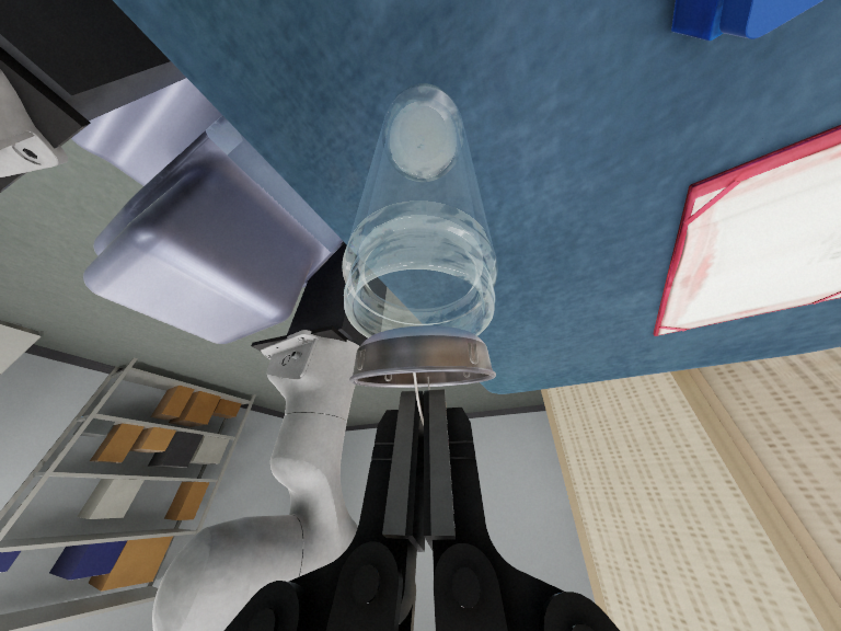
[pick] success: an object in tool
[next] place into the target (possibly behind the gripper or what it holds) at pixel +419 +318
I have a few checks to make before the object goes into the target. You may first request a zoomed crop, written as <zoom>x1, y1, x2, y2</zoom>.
<zoom>290, 190, 540, 440</zoom>
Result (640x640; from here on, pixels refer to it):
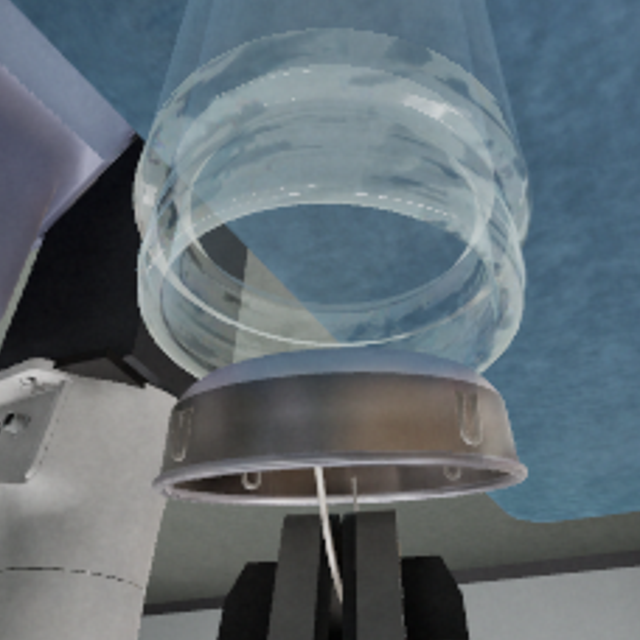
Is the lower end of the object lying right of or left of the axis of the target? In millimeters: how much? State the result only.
right, 1.2 mm
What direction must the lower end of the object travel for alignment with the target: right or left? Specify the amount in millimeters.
left, 1.2 mm
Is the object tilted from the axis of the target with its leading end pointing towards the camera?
yes
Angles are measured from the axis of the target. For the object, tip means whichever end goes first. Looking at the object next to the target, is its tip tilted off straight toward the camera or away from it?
Its tip is tilted off toward the camera.
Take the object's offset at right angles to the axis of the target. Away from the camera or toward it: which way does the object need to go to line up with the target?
toward
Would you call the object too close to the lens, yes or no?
No
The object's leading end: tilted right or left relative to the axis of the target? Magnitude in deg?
left, 3°
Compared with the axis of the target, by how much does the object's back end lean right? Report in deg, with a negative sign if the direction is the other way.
+3
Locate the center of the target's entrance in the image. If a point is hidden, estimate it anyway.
(330, 328)
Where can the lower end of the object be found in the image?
(336, 386)
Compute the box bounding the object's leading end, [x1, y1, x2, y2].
[189, 340, 483, 416]
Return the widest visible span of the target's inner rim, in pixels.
341 px
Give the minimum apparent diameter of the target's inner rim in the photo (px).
199 px
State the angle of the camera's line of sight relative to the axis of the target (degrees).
55°
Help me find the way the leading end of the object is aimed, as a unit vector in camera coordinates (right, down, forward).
[-0.03, -0.94, 0.35]
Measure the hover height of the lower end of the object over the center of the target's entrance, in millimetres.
9.1 mm
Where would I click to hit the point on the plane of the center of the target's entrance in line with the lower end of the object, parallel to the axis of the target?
(338, 337)
